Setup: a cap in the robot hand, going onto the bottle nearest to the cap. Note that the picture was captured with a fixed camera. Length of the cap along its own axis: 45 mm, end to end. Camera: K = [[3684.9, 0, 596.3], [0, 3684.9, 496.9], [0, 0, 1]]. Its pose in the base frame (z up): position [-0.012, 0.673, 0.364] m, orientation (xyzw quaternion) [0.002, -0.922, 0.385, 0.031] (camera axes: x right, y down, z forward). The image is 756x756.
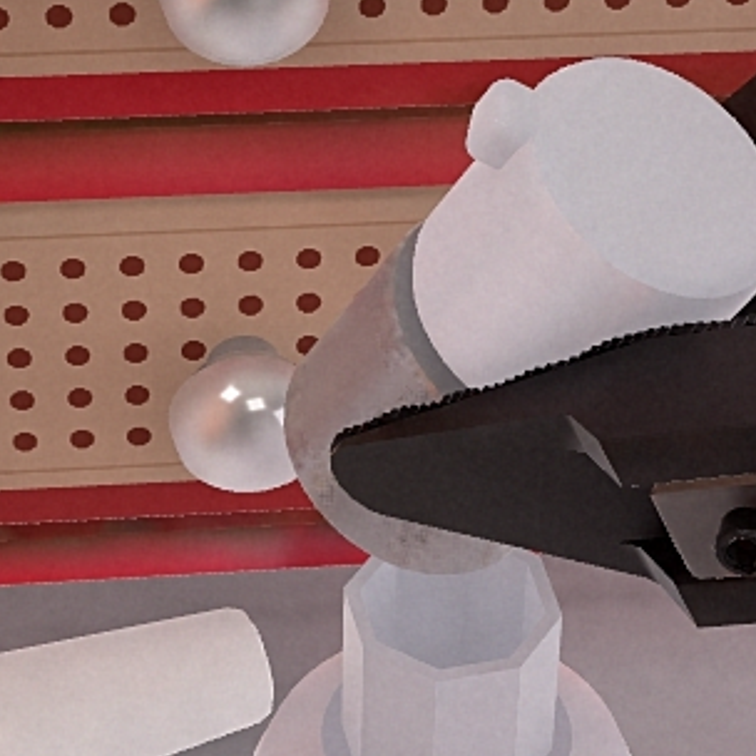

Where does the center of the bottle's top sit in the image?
(453, 601)
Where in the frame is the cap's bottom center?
(407, 456)
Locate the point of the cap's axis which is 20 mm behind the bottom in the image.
(514, 337)
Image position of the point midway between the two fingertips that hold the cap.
(385, 378)
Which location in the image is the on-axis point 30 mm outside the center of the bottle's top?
(463, 361)
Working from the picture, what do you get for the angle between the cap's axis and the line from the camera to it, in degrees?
42°
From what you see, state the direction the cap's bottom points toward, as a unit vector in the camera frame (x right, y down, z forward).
[-0.49, 0.49, 0.72]
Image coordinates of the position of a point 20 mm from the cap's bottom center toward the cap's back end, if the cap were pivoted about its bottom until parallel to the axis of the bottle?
(412, 285)
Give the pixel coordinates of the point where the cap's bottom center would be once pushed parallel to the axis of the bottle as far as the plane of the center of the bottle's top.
(402, 614)
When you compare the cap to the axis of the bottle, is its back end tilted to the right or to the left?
Right
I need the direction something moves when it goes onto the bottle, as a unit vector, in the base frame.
[0.00, 0.00, -1.00]
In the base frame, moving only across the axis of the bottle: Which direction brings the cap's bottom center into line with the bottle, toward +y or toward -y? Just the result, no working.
-y
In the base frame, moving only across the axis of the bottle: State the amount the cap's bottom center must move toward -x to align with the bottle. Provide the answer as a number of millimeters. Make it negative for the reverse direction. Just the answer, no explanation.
4.7
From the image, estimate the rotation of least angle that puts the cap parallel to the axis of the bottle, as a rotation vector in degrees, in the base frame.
[10, 26, 0]
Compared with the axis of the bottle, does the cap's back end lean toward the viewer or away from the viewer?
Toward
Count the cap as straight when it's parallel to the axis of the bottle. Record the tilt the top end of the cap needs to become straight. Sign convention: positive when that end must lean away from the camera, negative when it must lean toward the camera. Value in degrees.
11°
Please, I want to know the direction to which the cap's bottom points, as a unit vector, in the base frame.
[0.43, -0.18, -0.88]
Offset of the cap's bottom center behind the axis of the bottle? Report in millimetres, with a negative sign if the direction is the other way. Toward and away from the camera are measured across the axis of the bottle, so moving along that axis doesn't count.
-2.0
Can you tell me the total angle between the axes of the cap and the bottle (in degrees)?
28°
